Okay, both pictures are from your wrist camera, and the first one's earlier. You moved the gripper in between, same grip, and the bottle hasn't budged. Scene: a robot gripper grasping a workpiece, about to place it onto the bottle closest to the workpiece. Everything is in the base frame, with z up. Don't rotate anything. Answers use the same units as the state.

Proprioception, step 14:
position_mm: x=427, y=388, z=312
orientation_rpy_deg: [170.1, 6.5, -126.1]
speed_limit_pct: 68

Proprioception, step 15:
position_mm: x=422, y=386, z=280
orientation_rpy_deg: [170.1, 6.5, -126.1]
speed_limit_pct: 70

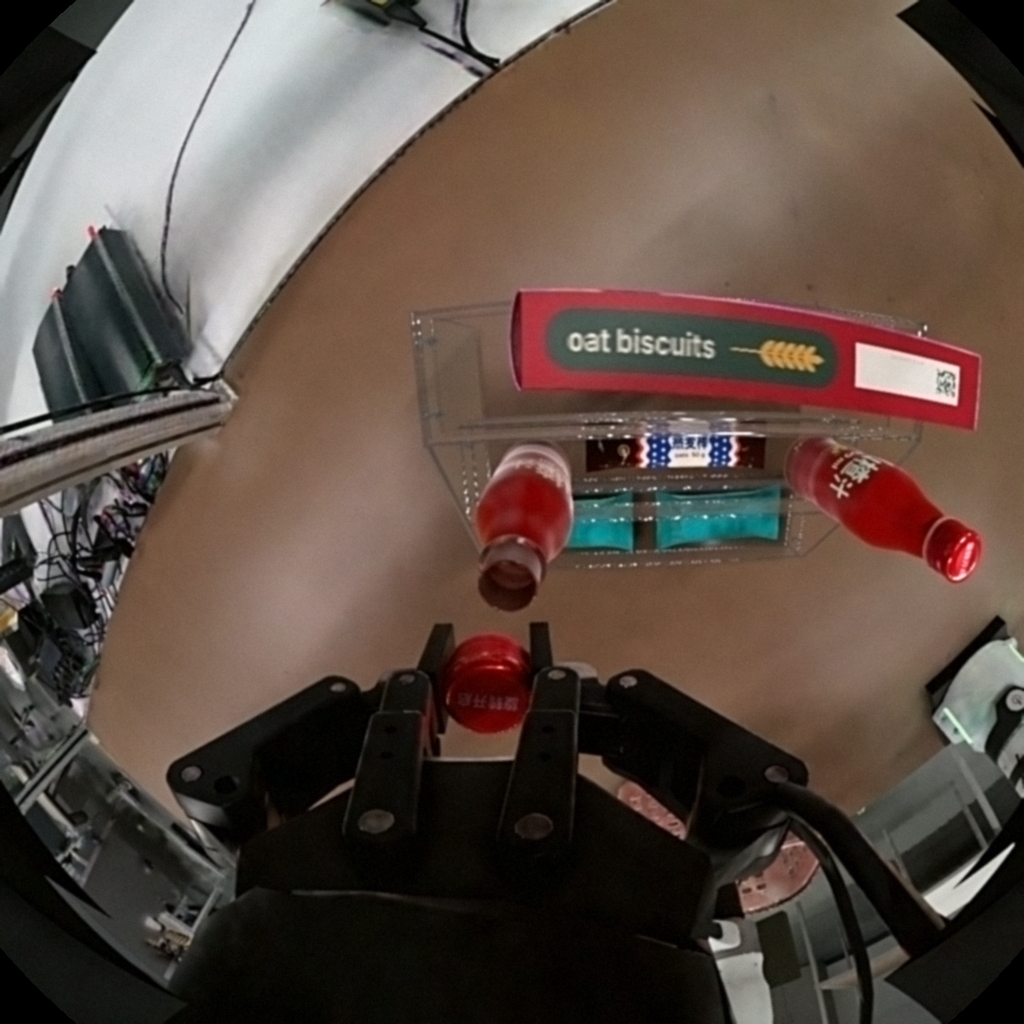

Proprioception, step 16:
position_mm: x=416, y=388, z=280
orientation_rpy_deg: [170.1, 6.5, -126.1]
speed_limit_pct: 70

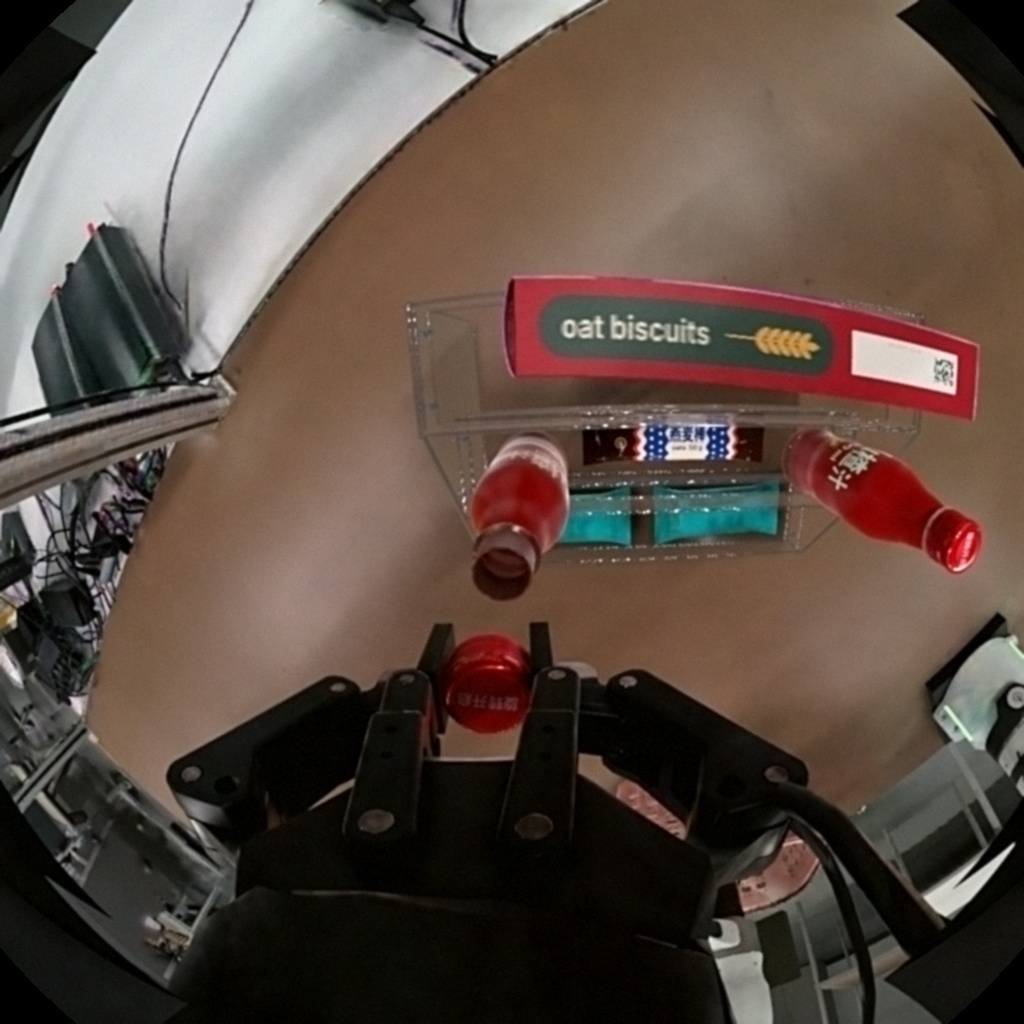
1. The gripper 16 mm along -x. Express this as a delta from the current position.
x=-16, y=0, z=0

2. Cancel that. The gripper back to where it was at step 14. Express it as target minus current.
x=11, y=0, z=32
